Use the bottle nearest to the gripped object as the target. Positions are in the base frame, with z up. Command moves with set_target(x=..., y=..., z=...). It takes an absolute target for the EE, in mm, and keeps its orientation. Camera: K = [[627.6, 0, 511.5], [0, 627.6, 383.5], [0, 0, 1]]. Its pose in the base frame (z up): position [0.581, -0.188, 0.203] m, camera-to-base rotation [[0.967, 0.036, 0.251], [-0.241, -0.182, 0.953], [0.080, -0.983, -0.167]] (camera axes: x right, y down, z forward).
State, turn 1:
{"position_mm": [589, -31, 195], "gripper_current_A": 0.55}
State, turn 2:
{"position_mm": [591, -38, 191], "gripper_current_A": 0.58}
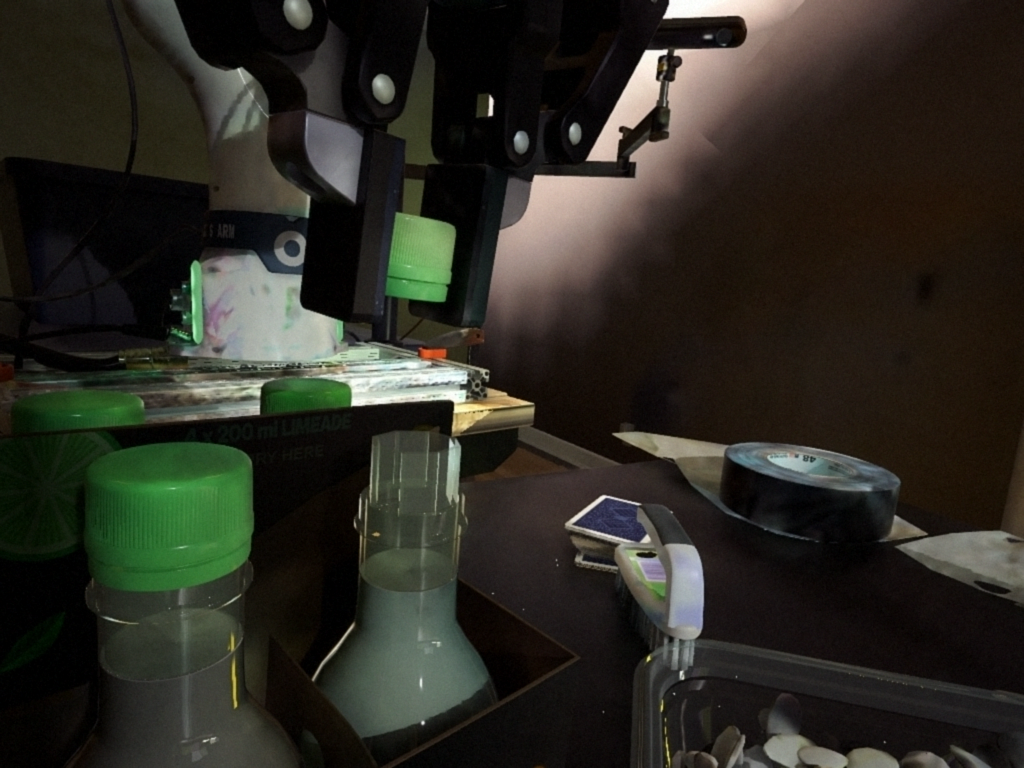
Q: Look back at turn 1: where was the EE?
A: [589, -31, 195]
